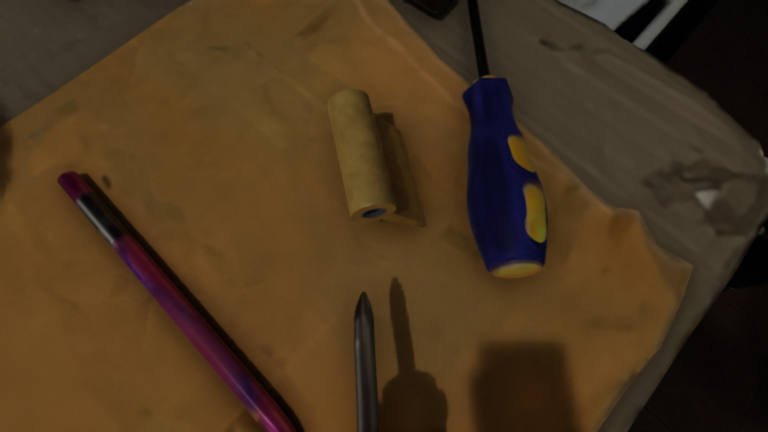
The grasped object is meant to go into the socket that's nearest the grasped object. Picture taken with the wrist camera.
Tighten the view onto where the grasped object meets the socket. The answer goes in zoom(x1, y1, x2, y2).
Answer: zoom(230, 190, 440, 400)
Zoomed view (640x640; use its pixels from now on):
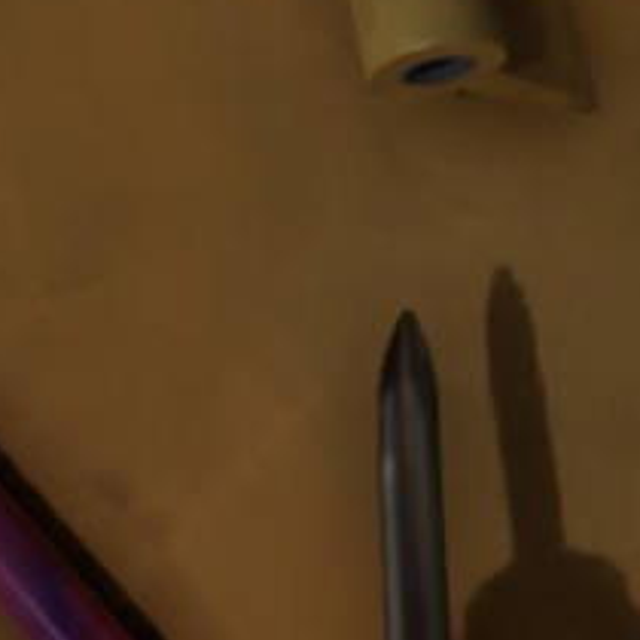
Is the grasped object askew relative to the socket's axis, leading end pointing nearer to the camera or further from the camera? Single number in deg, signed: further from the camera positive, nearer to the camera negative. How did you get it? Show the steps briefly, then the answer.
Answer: If it were straight, the grasped object would be seen about 80° from end-on
It's seen about 70° from end-on
Its rear end leans 80 - 70 = 10° nearer to the camera, so its leading end points further from the camera
Answer: 10
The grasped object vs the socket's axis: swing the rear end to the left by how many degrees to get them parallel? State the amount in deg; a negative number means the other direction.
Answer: -10
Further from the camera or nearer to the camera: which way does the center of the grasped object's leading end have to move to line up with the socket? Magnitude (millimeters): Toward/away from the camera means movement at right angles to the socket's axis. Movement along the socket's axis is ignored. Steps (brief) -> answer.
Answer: Leading end at (407, 311), socket at (438, 70)
Gap along the axis ≈ 25.9 mm
Pushed straight in, it lands at (357, 71)
Its miss has a component of 16.4 px nearer to the camera
Scale that way ≈ 3.26 px/mm
Offset = 16.4 / 3.26 = 5.0 mm
Answer: Further, 5.0 mm
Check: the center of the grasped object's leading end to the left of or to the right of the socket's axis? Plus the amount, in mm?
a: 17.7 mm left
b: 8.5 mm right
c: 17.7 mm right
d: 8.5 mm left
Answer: d
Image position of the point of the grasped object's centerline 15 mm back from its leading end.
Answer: (409, 466)
